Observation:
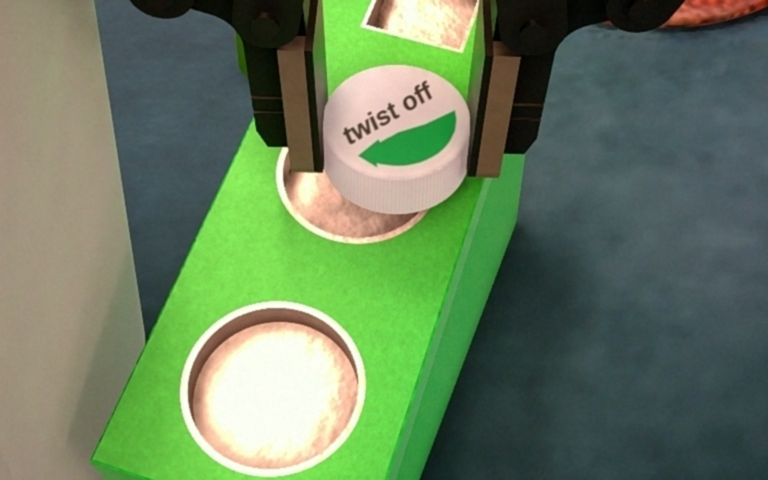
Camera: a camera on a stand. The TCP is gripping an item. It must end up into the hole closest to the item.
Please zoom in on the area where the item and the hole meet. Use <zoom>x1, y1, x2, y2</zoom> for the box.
<zoom>210, 0, 650, 440</zoom>
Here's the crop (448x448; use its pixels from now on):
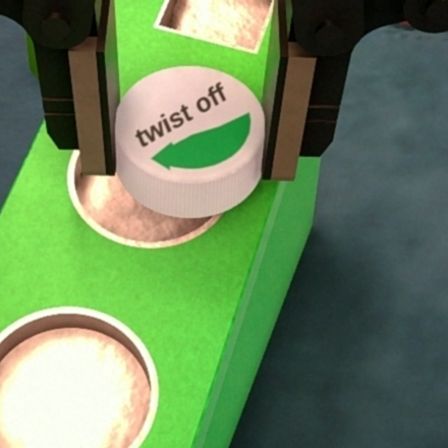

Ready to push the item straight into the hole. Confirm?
No. Tilt the item's rear end 4 degrees toward the camera, pivoting on its leading end. Move the item 8.3 mm left and 1.7 mm toward the camera. Then slide it straight in.
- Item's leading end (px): (189, 156)
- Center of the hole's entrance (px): (151, 174)
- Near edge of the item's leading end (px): (188, 218)
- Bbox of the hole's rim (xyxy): [74, 112, 228, 242]
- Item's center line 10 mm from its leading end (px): (189, 127)
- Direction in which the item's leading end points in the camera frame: [-0.01, 0.54, 0.84]
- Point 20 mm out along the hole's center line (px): (150, 121)
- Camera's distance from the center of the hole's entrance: 22.4 cm
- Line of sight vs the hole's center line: 33 degrees
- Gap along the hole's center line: 4.9 mm
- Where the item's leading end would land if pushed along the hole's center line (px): (188, 169)
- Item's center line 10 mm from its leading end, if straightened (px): (190, 130)
